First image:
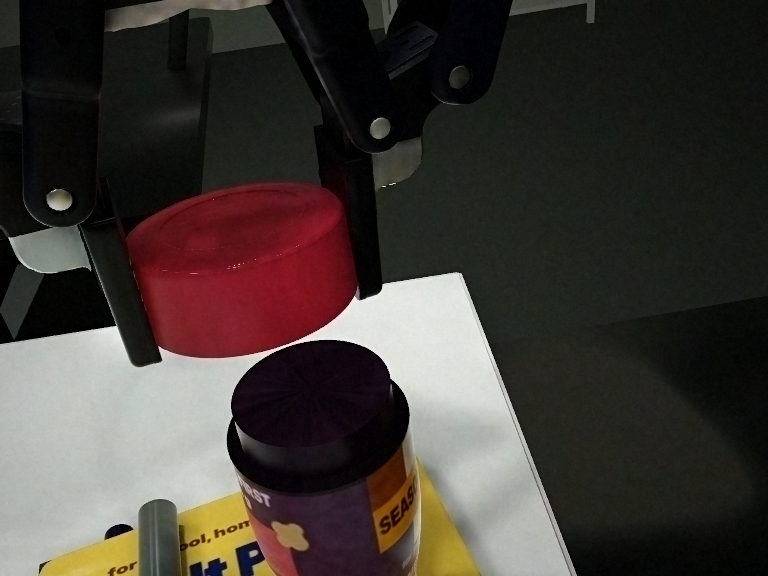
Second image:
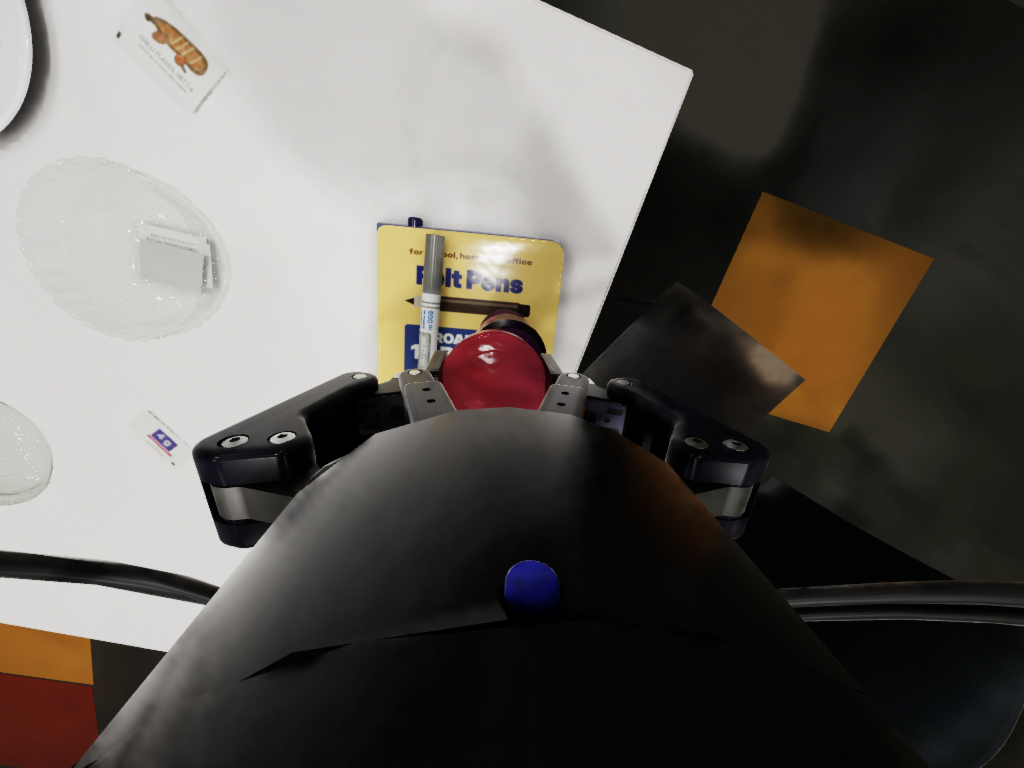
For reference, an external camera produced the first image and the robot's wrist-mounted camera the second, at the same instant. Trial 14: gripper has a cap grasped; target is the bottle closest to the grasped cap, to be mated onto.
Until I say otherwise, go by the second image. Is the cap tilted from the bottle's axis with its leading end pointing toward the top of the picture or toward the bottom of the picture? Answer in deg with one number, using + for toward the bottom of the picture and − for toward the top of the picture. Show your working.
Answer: Leading end at (493, 378)
20 mm back along its center line: (493, 386)
If it were straight, that would be at (492, 390)
The difference has a component of 3.7 px toward the top of the picture
At about 2.1 px/mm, that's 3.7 / 2.1 = 1.8 mm
Its tail end leans asin(1.8 / 20) = 5° that way, so its leading end points toward the bottom of the picture
=> 5
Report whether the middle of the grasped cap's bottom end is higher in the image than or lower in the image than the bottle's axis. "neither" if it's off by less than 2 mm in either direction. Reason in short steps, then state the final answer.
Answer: Leading end at (493, 378), bottle at (508, 362)
Gap along the axis ≈ 32.1 mm
Pushed straight on, it lands at (493, 363)
Its miss has a component of 0.8 px toward the bottom of the picture
Scale that way ≈ 1.62 px/mm
Offset = 0.8 / 1.62 = 0.5 mm
=> neither
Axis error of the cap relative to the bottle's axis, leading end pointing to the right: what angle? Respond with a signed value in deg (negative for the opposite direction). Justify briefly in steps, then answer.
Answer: Leading end at (493, 378)
20 mm back along its center line: (493, 386)
If it were straight, that would be at (492, 390)
The difference has a component of 0.7 px to the right
At about 2.2 px/mm, that's 0.7 / 2.2 = 0.3 mm
Its tail end leans asin(0.3 / 20) = 1° that way, so its leading end points to the left
=> -1
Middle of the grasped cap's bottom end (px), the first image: (253, 299)
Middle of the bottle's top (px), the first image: (310, 388)
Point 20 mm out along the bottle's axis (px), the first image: (297, 327)
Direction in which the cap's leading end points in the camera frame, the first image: [0.14, 0.88, 0.46]
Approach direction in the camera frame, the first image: [0.11, 0.83, 0.54]
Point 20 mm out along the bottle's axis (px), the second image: (509, 371)
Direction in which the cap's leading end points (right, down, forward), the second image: [-0.06, -0.20, 0.98]
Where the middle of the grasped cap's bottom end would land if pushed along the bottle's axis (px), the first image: (279, 402)
